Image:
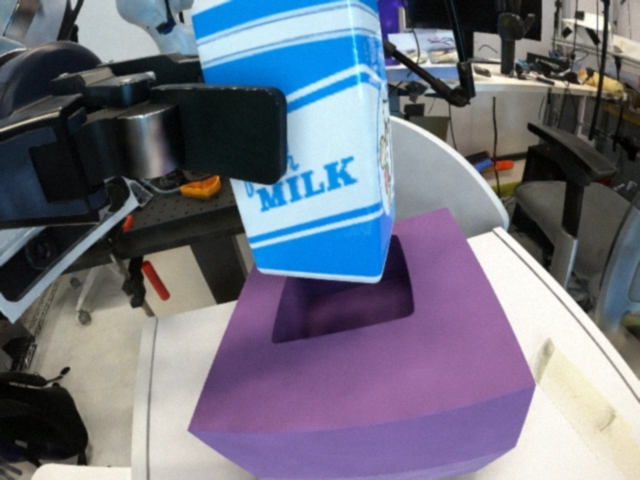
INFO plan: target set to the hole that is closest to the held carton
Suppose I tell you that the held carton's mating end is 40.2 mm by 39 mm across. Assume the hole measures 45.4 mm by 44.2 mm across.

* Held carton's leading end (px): [332, 244]
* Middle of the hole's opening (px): [341, 283]
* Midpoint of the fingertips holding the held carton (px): [314, 121]
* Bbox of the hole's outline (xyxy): [267, 231, 418, 345]
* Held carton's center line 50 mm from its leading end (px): [308, 92]
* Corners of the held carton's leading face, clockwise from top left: [298, 215], [394, 217], [380, 286], [257, 275]
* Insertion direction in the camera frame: [0.36, 0.81, 0.46]
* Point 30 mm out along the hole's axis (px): [306, 205]
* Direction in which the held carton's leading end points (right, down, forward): [0.15, 0.83, 0.54]
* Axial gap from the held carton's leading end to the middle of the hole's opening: 11.0 mm
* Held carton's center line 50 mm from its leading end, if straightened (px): [270, 102]
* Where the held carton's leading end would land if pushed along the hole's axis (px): [342, 269]
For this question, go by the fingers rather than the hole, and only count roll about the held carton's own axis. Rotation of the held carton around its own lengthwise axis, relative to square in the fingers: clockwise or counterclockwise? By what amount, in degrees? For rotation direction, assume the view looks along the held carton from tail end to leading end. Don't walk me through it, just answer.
0°
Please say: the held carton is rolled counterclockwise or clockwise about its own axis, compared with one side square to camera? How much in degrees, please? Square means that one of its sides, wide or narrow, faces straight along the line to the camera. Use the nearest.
Clockwise, 20°
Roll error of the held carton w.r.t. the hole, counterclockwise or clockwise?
Clockwise
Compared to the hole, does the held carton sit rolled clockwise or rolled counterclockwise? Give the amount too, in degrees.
Clockwise, 13°
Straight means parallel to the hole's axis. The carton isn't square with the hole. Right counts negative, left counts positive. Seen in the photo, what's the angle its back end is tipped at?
-12°
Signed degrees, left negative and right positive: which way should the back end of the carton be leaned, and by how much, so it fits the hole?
-12°
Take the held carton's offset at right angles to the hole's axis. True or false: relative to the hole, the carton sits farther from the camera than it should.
True
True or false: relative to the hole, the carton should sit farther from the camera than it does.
False
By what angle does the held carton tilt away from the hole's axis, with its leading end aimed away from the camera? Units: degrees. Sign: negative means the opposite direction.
6
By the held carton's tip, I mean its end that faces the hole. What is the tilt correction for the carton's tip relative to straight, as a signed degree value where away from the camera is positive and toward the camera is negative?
-6°
